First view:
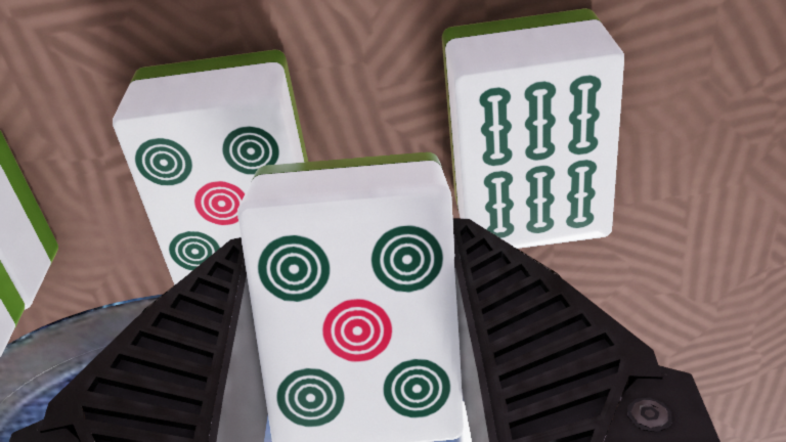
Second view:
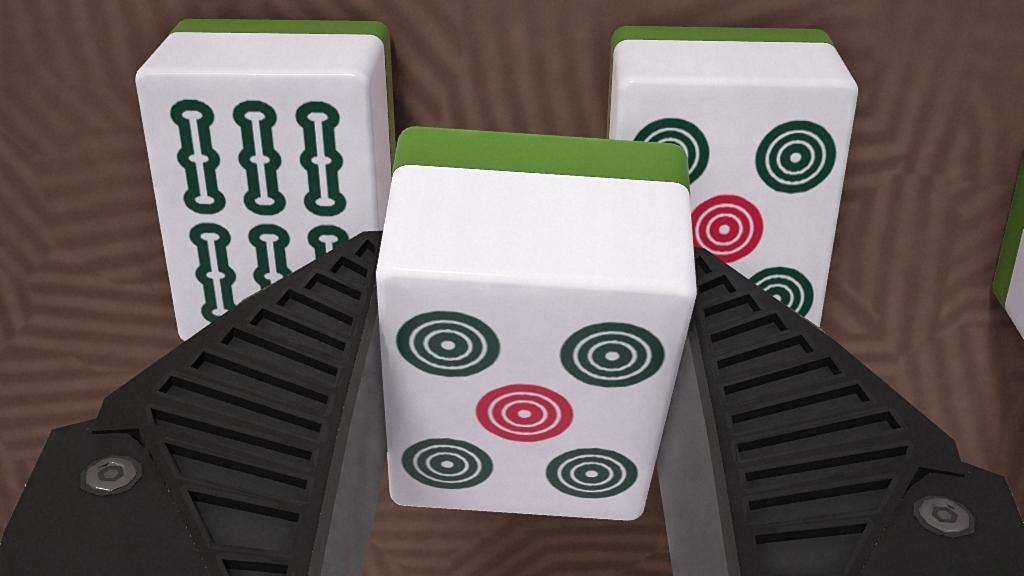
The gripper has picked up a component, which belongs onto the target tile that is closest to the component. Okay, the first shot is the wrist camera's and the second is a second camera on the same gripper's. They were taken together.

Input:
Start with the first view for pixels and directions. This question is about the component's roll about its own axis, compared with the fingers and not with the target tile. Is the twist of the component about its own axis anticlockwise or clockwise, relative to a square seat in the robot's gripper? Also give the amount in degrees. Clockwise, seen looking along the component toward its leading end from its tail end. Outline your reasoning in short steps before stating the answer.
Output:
Across its leading end, its midline runs from (271, 281) to (444, 266)
Square in the fingers, that would run from (271, 282) to (444, 265)
So it's rolled about 1° clockwise
Answer: 1 degree clockwise
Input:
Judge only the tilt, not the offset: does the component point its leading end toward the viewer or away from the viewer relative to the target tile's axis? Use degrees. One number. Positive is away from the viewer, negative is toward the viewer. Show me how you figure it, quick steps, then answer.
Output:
Leading end at (358, 274)
20 mm back along its center line: (357, 317)
If it were straight, that would be at (360, 344)
The difference has a component of 23.4 px toward the viewer
At about 3.98 px/mm, that's 23.4 / 3.98 = 5.9 mm
Its tail end leans asin(5.9 / 20) = 17° that way, so its leading end points away from the viewer
Answer: 17
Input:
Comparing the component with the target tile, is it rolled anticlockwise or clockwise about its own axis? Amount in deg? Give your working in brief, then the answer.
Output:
Across its leading end, its midline runs from (271, 281) to (444, 266)
Matched to the target tile, that would run from (271, 285) to (444, 262)
So it's rolled about 3° clockwise
Answer: 3 degrees clockwise
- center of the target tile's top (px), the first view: (222, 203)
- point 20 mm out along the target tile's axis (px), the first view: (210, 260)
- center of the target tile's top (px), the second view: (724, 229)
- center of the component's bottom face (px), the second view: (532, 266)
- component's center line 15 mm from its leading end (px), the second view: (528, 351)
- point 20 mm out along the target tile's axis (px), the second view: (740, 294)
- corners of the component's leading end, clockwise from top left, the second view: (398, 119), (689, 138), (639, 383), (407, 368)
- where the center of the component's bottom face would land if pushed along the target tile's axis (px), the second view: (535, 192)
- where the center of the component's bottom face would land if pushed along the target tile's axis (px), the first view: (355, 207)
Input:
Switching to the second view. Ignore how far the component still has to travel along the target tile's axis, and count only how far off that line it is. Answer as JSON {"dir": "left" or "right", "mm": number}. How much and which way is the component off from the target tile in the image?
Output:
{"dir": "left", "mm": 28.5}
